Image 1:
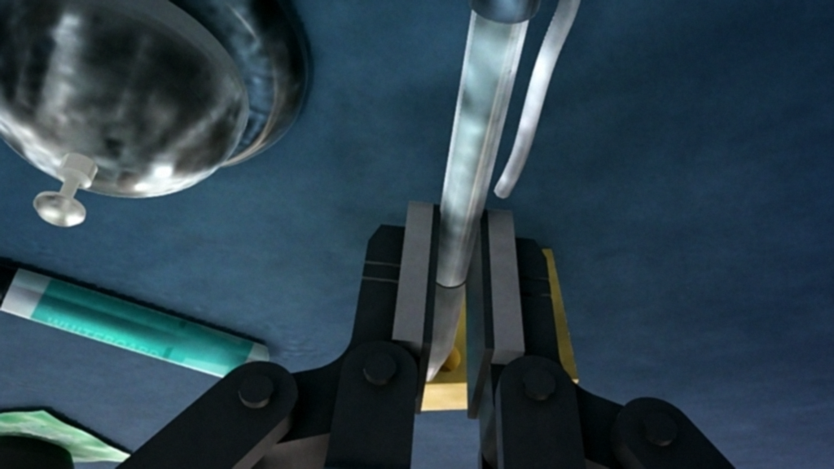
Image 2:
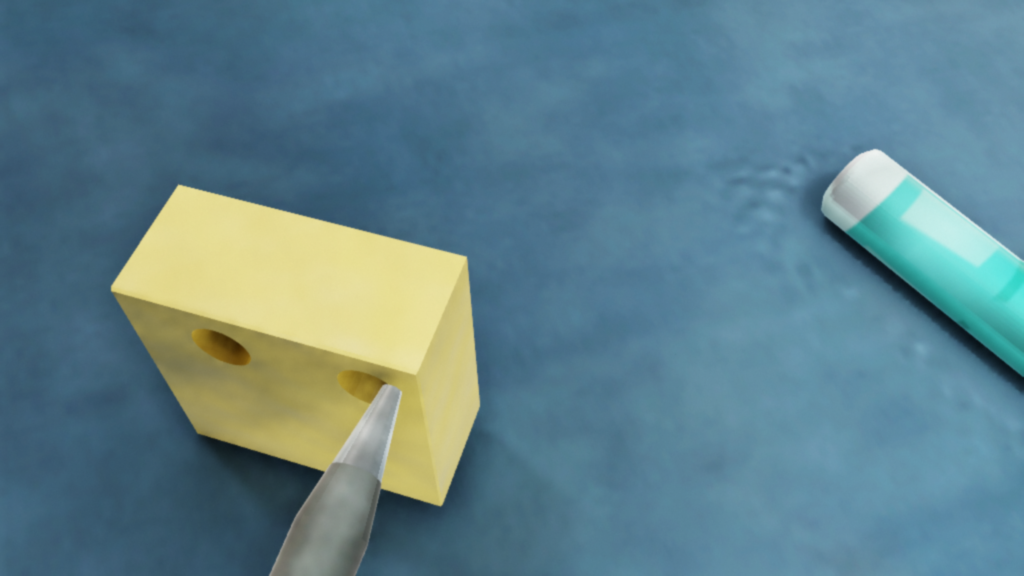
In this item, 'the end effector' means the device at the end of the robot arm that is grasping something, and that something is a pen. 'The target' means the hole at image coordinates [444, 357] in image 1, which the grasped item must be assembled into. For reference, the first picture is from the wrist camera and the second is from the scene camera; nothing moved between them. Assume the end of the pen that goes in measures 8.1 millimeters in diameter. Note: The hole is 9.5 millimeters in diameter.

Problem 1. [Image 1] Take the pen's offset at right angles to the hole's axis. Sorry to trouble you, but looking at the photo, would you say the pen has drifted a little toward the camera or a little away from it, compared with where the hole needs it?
toward

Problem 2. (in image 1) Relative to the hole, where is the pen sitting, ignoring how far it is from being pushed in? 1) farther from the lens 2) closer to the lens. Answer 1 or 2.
2

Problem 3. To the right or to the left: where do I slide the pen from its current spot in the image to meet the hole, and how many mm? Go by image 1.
To the right, 3.3 mm

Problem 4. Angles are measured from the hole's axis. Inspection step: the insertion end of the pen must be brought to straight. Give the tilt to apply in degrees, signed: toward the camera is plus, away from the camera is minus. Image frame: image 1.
-2°
